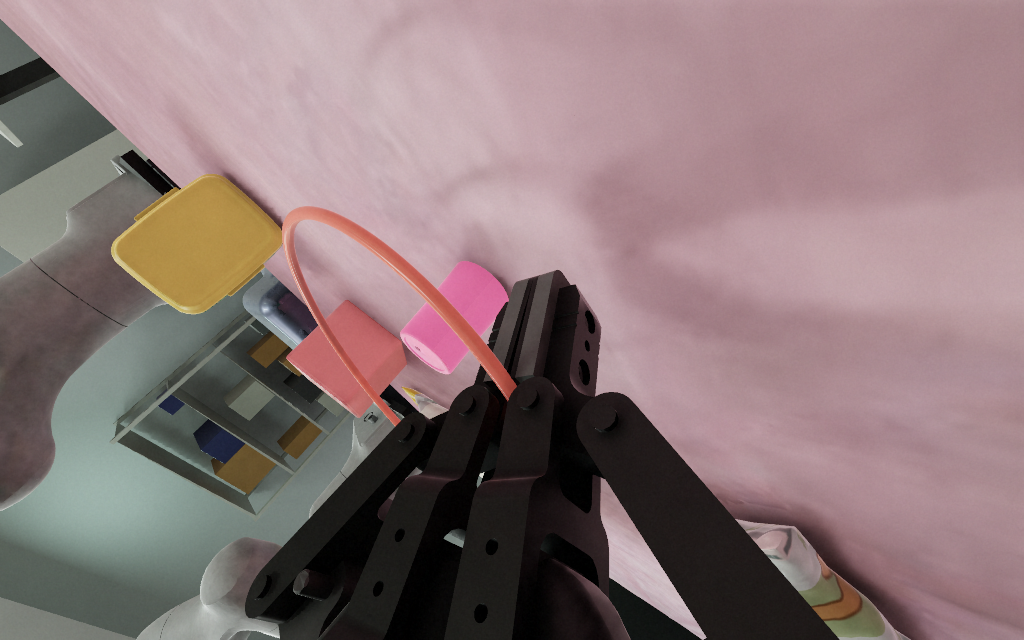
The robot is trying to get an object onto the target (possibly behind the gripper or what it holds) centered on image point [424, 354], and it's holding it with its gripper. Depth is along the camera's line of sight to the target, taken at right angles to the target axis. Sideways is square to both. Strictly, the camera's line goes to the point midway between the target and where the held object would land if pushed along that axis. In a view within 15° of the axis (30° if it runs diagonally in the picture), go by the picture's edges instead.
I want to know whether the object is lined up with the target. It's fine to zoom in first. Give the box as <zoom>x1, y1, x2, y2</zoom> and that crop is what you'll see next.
<zoom>110, 130, 620, 640</zoom>
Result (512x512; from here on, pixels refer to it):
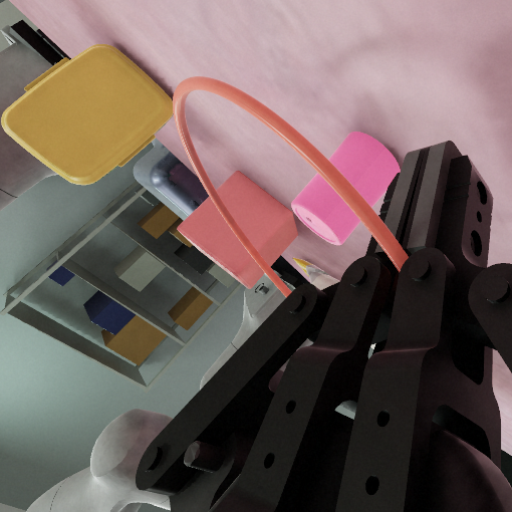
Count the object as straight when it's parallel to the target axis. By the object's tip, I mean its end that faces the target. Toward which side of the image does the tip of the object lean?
Right
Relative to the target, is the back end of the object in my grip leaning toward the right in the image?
No
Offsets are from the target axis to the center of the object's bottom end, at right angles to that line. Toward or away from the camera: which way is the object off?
Toward the camera
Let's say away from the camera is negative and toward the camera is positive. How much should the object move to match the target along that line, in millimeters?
-14.7 mm
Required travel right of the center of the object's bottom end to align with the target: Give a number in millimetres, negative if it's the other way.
-4.5
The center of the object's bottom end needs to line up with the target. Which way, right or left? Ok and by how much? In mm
left, 4.5 mm
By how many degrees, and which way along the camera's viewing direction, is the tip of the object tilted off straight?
5° away from the camera
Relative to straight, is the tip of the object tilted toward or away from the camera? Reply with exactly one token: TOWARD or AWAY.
AWAY
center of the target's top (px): (315, 224)
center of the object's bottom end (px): (305, 253)
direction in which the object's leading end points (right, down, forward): [0.65, -0.57, 0.50]
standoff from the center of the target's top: 14.4 mm
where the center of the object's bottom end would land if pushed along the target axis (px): (329, 225)
